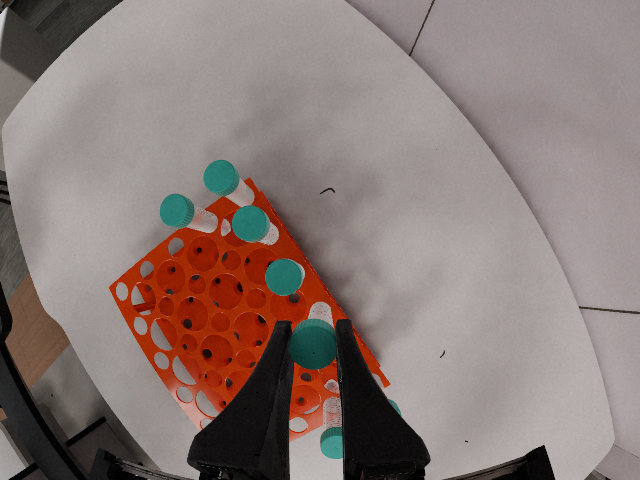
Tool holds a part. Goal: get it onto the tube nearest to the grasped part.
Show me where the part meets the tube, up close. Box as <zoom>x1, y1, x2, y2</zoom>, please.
<zoom>260, 280, 360, 380</zoom>
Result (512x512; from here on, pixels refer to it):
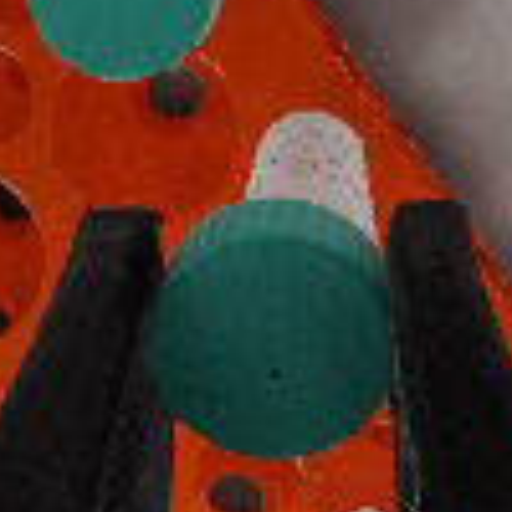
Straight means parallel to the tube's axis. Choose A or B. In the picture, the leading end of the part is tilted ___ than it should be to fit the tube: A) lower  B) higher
B
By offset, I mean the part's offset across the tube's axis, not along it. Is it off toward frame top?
Yes
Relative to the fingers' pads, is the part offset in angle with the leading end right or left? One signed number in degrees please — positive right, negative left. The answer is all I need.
-1
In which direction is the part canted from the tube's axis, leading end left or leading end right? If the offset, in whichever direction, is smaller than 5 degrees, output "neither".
neither
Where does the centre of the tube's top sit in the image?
[304, 266]
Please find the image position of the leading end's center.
[278, 308]
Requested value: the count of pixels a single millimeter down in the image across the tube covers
8.6
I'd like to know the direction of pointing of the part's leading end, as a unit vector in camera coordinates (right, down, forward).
[0.03, -0.02, 1.00]
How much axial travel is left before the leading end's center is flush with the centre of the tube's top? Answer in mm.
Can't tell exactly when looking along the axis: probably 21 to 39 mm. A look from the side would settle it.
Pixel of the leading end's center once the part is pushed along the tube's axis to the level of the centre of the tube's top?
[285, 231]
